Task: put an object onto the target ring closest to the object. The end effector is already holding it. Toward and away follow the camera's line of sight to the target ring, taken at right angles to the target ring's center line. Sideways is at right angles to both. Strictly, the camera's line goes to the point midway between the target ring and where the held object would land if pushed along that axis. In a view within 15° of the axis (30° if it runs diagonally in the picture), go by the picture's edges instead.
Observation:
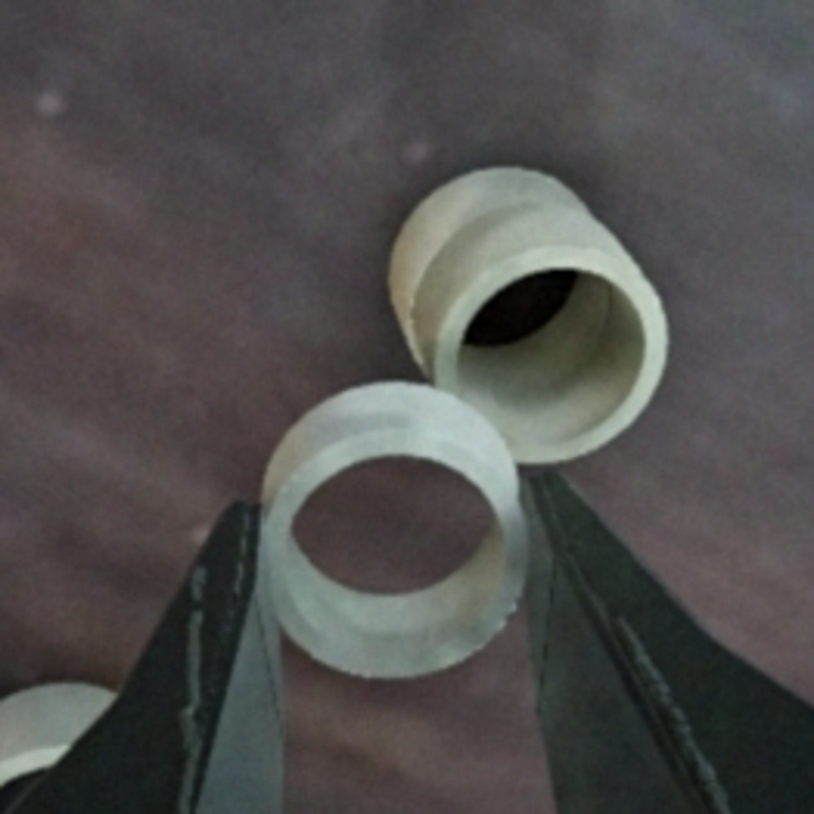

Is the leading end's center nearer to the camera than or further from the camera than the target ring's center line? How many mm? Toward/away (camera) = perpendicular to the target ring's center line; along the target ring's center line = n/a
further, 1.6 mm

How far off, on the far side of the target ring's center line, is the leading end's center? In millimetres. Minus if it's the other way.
+1.6

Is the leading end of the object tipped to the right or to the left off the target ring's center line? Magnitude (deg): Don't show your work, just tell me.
right, 5°

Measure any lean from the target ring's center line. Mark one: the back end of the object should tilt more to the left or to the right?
right

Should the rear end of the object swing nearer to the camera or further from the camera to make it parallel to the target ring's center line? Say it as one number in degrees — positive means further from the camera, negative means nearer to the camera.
+8

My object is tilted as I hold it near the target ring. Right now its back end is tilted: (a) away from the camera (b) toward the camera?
b

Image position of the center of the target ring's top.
(552, 357)

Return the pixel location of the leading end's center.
(391, 501)

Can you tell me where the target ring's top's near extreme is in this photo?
(509, 256)

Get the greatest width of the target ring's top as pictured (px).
243 px

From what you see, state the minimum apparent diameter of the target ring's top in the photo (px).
207 px

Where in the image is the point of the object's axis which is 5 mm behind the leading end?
(393, 529)

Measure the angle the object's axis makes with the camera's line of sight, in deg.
26°

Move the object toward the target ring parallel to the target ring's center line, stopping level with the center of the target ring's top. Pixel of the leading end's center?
(376, 456)
